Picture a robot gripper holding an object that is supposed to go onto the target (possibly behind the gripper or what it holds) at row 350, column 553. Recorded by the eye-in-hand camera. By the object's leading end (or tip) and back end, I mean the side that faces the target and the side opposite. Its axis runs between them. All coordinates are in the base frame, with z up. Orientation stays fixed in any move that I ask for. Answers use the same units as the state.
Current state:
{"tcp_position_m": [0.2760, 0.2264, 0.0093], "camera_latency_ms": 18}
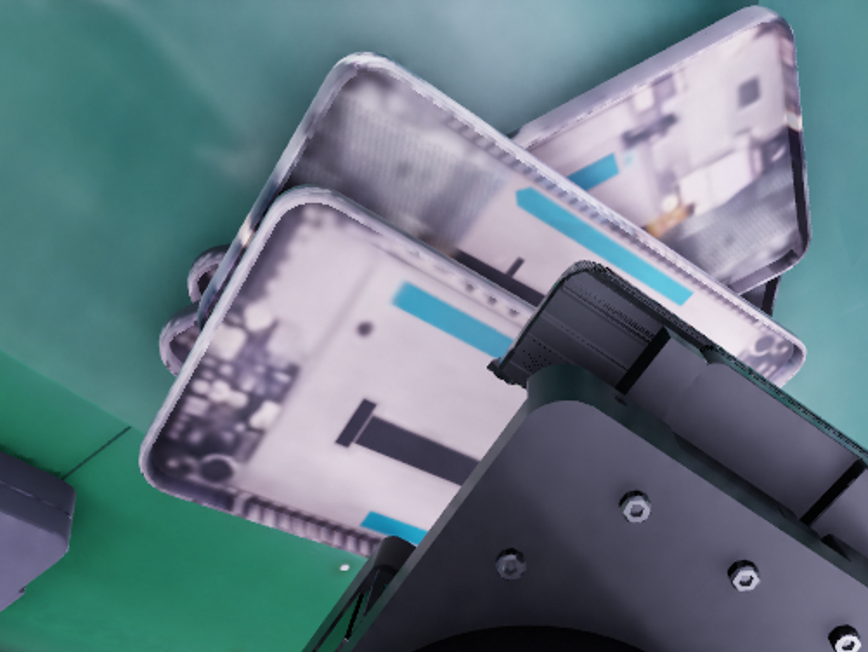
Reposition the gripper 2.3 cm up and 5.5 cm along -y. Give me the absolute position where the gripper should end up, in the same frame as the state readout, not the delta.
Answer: [0.2760, 0.1714, 0.0323]

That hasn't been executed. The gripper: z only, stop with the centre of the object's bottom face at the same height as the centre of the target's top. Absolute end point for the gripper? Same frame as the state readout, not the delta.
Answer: [0.2760, 0.2264, -0.0124]
